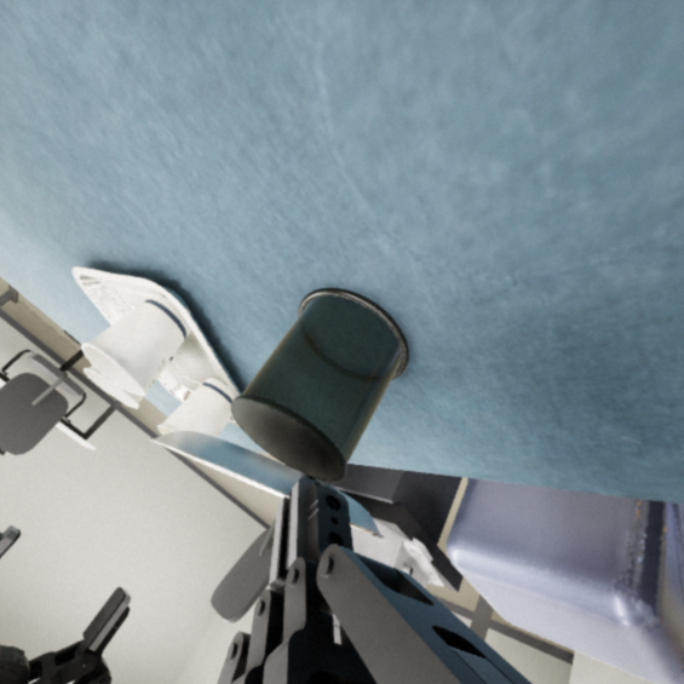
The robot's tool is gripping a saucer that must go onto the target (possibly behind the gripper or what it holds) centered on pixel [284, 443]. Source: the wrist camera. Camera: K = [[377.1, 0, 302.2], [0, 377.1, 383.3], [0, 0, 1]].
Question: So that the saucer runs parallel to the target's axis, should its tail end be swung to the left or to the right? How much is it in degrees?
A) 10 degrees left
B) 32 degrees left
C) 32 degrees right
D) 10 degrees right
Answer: A
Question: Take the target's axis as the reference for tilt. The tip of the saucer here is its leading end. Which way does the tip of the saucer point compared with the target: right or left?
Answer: Left
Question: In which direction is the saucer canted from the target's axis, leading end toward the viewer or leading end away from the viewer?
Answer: Toward
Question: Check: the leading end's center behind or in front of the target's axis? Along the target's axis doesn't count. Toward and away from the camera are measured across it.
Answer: In front
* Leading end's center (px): (274, 467)
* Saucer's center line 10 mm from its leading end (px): (267, 483)
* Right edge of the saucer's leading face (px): (359, 504)
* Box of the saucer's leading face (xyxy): [189, 428, 361, 504]
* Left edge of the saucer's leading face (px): (190, 431)
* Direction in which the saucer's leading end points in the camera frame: [0.38, -0.88, 0.29]
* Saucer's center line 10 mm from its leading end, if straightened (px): (265, 482)
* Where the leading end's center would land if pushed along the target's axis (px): (291, 442)
